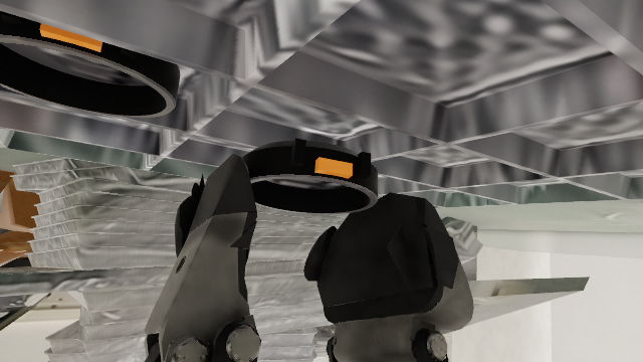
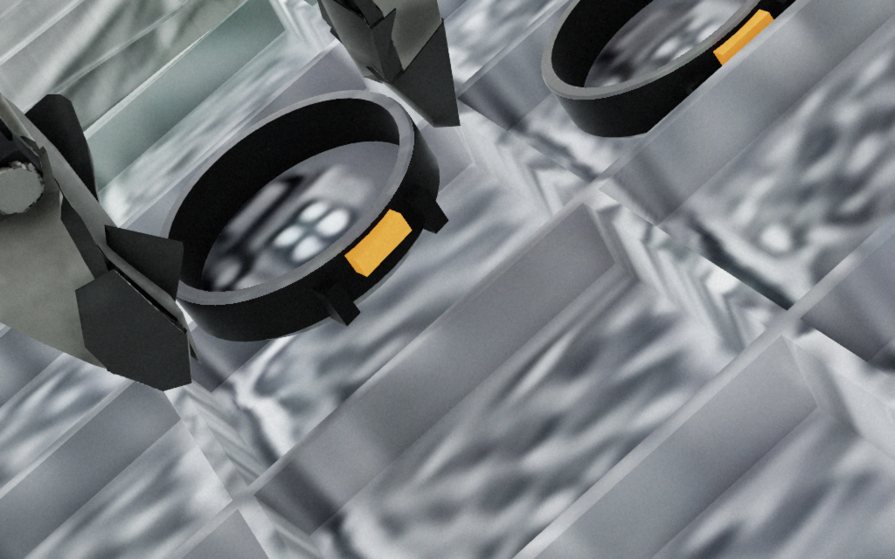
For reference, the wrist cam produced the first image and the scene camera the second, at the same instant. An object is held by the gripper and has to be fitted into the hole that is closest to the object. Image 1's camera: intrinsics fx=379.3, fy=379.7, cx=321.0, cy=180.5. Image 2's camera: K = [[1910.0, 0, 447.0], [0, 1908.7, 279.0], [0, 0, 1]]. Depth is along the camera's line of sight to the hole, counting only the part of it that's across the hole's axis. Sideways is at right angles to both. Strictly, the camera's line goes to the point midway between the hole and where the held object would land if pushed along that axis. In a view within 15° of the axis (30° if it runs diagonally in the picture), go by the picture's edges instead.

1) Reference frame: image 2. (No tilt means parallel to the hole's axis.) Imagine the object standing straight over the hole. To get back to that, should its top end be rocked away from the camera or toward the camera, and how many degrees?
Away from the camera, 7 degrees.

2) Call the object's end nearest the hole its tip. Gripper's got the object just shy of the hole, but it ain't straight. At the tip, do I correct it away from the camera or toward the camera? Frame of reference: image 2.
Toward

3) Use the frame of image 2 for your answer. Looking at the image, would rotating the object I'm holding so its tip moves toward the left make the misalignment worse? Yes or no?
Yes

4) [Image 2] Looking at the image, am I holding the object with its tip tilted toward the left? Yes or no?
Yes

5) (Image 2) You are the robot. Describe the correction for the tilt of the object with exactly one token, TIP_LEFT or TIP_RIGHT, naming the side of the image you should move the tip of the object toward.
TIP_RIGHT
